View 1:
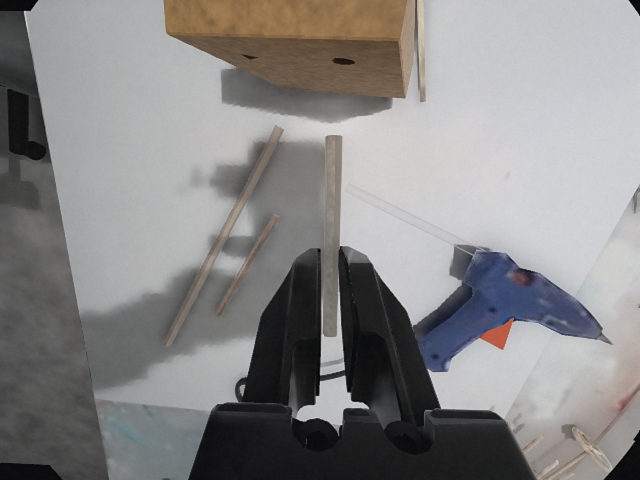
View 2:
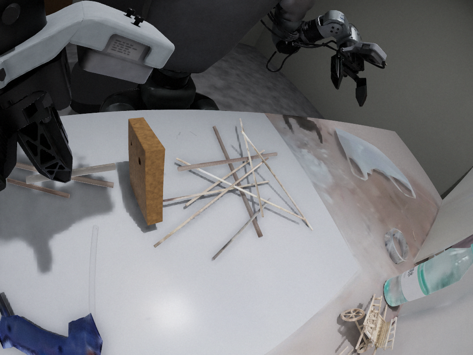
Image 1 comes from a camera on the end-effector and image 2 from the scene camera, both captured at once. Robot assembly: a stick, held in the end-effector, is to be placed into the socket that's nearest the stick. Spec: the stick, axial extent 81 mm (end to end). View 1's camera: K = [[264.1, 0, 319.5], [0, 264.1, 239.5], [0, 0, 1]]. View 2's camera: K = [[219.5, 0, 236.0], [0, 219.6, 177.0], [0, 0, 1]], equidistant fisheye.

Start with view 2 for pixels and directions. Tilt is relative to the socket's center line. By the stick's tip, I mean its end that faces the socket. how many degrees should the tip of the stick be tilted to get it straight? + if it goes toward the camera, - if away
+12°
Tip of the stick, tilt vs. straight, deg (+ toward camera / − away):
-12°
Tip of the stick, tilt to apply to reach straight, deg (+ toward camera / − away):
12°
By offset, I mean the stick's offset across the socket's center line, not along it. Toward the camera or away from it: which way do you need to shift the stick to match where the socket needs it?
Toward
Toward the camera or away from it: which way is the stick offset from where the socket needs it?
Away
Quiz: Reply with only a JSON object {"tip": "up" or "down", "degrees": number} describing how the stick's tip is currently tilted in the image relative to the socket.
{"tip": "down", "degrees": 3}
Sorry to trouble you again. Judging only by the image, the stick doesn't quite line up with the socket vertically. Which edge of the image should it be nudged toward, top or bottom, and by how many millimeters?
Top, 1 mm
